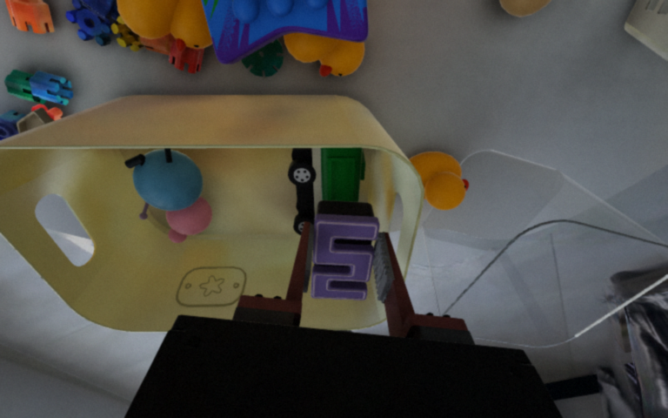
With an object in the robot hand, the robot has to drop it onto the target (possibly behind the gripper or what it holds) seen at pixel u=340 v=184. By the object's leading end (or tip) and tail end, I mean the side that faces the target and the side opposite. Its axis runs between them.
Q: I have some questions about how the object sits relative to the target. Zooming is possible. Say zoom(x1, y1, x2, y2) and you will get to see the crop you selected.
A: zoom(230, 110, 430, 310)
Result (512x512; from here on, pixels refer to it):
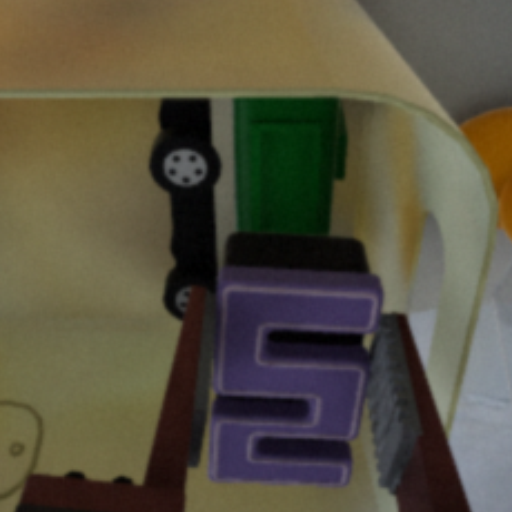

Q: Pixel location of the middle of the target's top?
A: x=284, y=190

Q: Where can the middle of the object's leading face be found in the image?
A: x=285, y=325

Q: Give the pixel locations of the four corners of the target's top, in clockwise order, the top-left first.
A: x=249, y=122, x=323, y=122, x=315, y=251, x=250, y=251

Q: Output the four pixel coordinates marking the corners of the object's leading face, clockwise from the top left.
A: x=228, y=227, x=362, y=234, x=334, y=409, x=218, y=404

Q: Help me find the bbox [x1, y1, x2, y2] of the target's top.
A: [249, 122, 323, 251]

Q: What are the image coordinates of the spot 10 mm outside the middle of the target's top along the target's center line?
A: x=285, y=210

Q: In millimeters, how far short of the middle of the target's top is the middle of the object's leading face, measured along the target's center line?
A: 26 mm

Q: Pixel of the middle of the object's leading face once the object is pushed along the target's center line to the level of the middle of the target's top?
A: x=282, y=267

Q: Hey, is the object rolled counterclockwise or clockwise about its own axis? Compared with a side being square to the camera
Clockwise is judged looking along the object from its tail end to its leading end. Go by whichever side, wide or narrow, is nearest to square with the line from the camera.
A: Clockwise

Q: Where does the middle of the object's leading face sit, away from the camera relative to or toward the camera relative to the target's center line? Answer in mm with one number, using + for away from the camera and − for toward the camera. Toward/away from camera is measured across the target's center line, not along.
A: 29

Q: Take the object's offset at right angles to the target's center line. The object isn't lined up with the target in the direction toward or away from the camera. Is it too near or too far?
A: Too far

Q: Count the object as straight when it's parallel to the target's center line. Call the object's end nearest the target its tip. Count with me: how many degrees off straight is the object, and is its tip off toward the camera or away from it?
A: 7.5 degrees, away from the camera.

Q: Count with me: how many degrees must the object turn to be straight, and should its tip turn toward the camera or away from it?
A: 7.5 degrees, toward the camera.

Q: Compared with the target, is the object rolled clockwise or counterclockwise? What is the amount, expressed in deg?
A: Clockwise, 3.9°
